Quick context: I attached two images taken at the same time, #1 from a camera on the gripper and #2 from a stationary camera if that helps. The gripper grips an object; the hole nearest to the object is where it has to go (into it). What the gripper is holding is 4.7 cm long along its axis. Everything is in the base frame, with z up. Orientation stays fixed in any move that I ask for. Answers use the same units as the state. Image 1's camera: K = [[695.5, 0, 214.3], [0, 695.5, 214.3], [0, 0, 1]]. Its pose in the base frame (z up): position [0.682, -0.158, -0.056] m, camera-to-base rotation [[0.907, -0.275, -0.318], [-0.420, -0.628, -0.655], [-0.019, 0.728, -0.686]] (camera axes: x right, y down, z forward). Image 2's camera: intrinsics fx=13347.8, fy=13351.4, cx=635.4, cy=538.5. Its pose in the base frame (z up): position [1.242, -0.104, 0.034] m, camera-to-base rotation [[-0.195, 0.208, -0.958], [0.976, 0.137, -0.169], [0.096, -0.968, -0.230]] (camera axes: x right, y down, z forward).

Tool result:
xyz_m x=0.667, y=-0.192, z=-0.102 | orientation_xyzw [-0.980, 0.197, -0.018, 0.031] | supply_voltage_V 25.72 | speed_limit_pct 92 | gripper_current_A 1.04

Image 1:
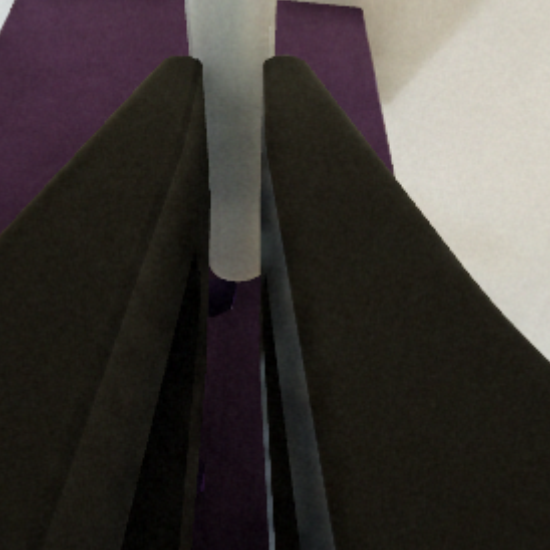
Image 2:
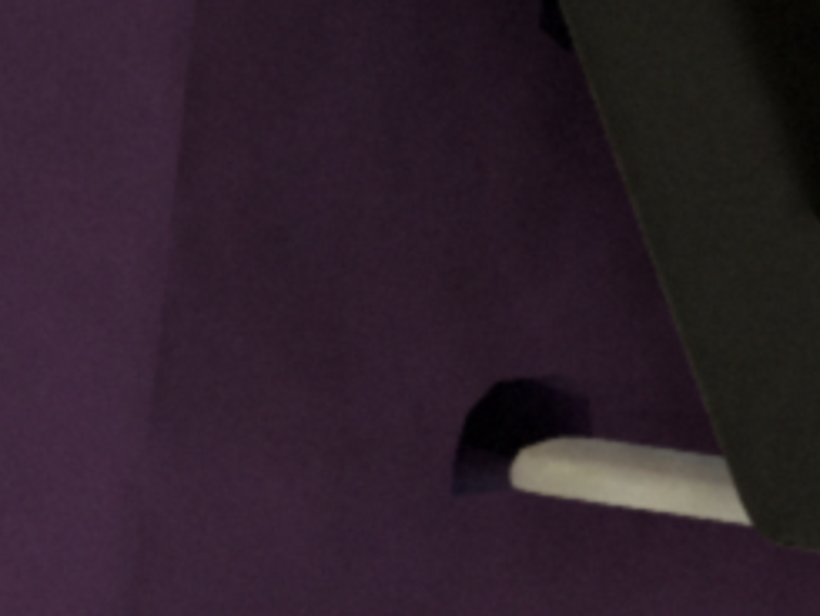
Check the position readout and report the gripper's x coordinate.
0.667 m

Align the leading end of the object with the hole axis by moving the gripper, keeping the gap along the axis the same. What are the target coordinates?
x=0.663, y=-0.190, z=-0.102
